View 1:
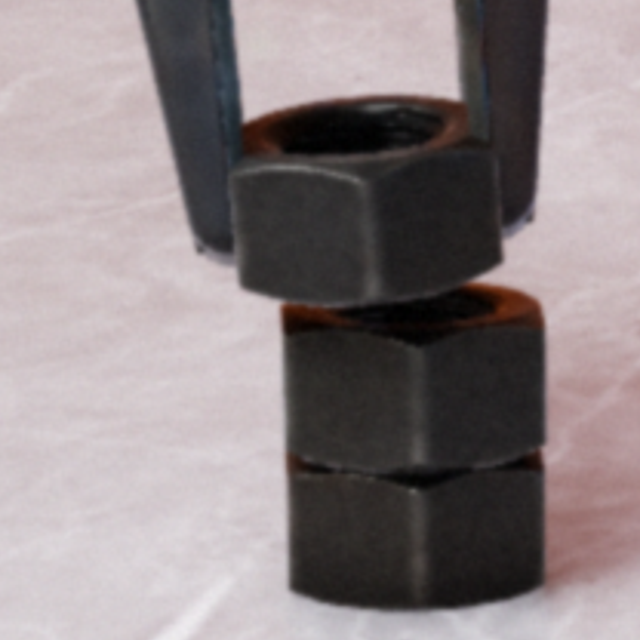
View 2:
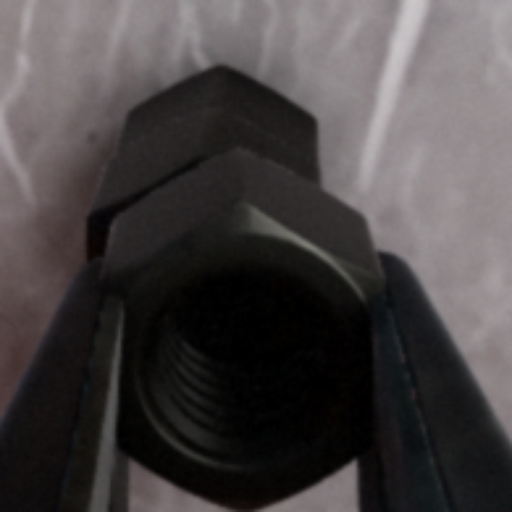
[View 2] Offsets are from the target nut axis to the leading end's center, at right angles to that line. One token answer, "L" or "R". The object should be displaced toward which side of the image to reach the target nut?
L
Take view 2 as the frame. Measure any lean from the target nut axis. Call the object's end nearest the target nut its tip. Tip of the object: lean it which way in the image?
Right
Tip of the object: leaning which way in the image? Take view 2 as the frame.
Left
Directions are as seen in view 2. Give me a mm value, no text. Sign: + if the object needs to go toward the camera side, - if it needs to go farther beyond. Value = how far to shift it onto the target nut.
-4.1
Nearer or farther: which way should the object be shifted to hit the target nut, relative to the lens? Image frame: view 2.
Farther
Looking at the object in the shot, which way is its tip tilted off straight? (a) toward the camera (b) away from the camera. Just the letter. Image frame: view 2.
b
